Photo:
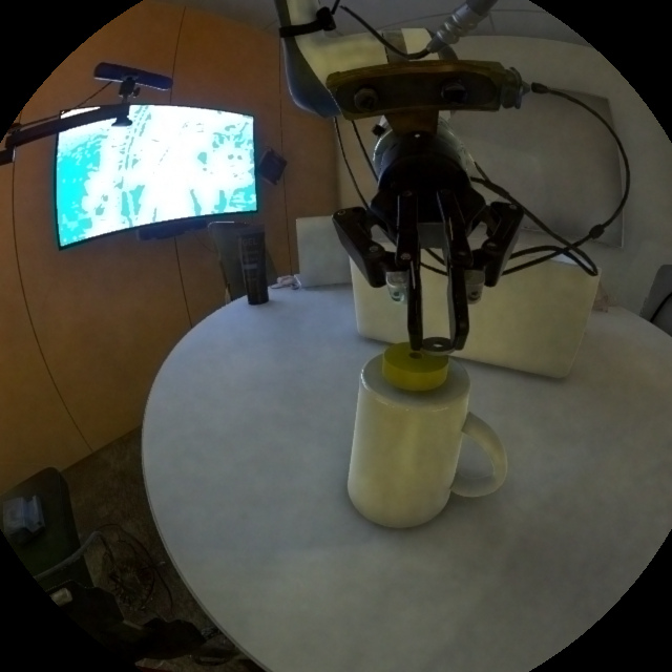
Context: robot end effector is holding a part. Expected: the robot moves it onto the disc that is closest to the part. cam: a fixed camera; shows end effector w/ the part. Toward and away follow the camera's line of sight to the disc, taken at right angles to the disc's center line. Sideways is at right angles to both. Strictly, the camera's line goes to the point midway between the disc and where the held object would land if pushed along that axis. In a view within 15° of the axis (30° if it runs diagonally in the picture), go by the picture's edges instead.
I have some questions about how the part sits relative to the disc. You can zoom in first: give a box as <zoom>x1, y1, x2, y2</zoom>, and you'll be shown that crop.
<zoom>330, 280, 500, 450</zoom>
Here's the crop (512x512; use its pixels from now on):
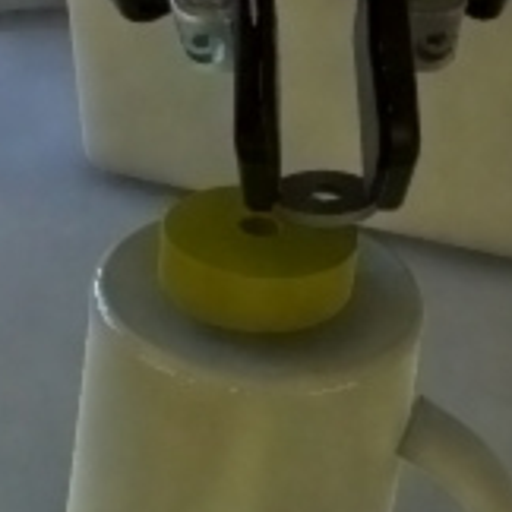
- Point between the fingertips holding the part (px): x=325, y=180
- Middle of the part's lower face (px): x=323, y=202
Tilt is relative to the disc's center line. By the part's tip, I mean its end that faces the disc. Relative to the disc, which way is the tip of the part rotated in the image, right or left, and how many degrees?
Right, 5 degrees
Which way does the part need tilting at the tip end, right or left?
Left
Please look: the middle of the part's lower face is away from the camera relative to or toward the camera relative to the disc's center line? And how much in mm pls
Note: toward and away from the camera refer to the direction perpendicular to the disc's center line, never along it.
5 mm toward
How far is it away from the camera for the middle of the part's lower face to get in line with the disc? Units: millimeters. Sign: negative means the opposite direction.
5
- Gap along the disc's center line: 8 mm
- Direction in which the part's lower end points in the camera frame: [0.12, 0.93, 0.35]
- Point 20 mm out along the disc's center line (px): x=268, y=120
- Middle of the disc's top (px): x=260, y=225
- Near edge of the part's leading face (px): x=323, y=226
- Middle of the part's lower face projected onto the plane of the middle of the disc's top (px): x=318, y=245
